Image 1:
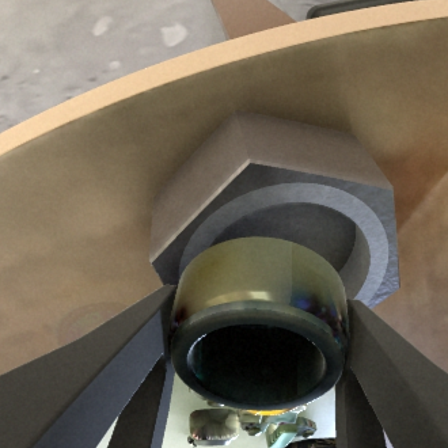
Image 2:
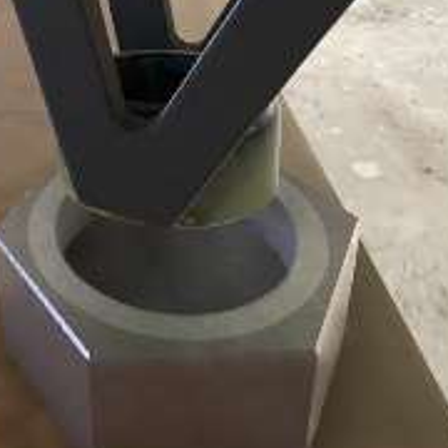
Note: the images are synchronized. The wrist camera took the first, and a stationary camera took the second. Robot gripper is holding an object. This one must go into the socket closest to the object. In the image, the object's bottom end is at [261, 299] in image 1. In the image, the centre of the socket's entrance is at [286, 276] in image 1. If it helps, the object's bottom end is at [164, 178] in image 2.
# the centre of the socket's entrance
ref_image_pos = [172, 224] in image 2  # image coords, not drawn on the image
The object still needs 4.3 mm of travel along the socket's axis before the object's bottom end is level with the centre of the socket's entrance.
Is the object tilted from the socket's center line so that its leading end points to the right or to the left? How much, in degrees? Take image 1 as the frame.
Right, 11°

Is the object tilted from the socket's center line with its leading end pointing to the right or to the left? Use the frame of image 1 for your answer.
Right

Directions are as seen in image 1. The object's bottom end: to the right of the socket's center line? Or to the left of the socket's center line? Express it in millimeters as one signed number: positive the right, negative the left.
-6.5

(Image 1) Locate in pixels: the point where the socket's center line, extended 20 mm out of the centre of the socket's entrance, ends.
[306, 347]

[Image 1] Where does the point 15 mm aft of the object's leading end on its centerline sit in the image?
[257, 357]

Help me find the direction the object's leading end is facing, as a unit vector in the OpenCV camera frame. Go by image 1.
[0.05, -0.73, 0.68]

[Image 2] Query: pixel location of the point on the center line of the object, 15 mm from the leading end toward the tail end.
[165, 93]

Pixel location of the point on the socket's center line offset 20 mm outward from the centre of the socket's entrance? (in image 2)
[173, 119]

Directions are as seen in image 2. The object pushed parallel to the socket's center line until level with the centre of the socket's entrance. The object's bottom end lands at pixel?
[164, 199]

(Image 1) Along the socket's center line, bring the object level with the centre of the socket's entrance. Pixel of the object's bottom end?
[258, 286]

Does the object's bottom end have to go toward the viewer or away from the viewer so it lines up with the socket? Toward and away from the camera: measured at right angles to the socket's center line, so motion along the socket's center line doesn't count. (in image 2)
Toward

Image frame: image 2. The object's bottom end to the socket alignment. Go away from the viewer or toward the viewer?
Toward
